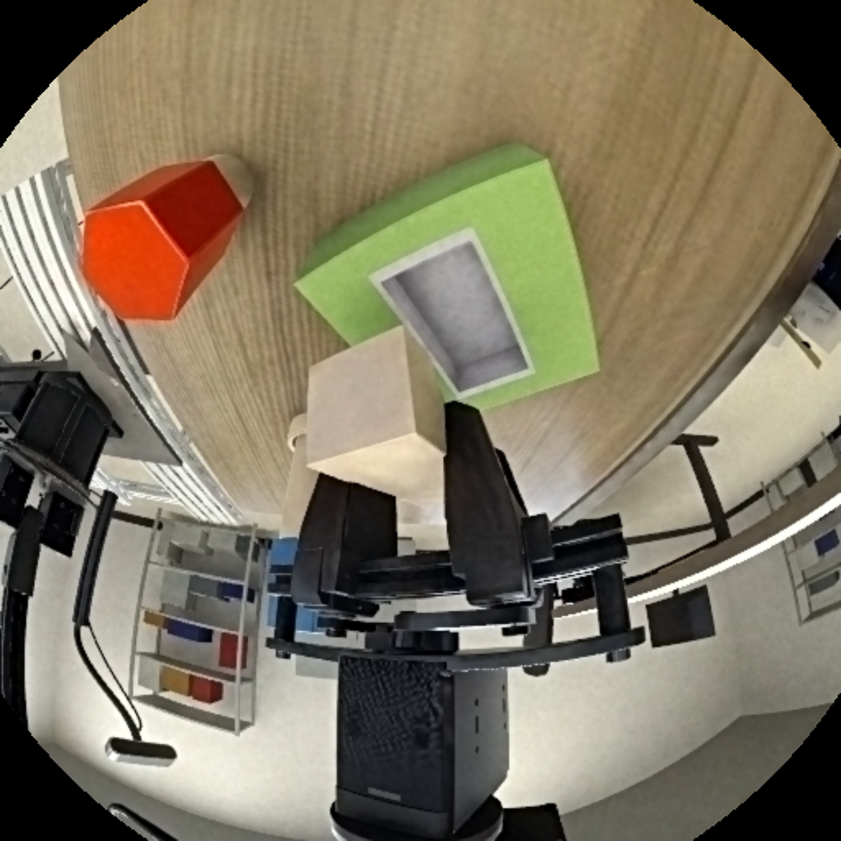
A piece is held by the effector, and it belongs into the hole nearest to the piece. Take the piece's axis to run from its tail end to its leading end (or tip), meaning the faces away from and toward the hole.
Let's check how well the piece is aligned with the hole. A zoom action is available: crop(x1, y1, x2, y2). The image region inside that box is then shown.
crop(120, 140, 540, 560)
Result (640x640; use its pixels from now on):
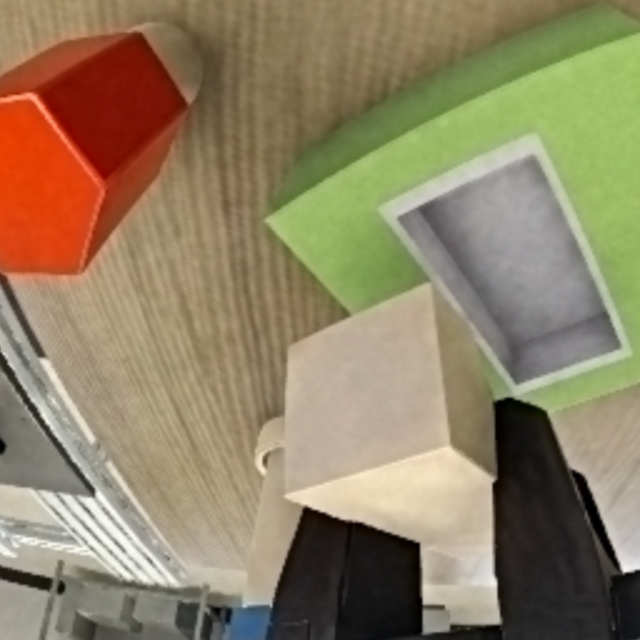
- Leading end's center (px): (441, 390)
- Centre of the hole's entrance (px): (524, 288)
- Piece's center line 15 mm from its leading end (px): (448, 456)
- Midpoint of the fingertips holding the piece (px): (448, 450)
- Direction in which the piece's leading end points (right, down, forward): [-0.11, -0.89, 0.44]
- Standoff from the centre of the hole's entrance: 35 mm
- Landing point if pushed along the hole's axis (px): (441, 287)
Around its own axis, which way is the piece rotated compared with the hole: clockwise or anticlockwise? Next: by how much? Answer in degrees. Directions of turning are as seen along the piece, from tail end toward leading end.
1° clockwise
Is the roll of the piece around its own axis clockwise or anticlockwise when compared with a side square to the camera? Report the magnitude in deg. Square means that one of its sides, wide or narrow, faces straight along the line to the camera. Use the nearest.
25° anticlockwise
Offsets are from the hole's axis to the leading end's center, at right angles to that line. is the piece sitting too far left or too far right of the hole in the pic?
too far left
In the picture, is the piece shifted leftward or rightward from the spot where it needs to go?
It's shifted leftward.
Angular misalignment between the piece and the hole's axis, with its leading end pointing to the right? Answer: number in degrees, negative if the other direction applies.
-4
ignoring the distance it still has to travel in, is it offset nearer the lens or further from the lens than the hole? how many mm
nearer the lens, 3 mm
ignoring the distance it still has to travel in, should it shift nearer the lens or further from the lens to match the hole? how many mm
further from the lens, 3 mm
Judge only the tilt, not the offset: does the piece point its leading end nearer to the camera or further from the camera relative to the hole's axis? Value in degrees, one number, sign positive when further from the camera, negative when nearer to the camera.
-10
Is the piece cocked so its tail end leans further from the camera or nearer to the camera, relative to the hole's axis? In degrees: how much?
10° further
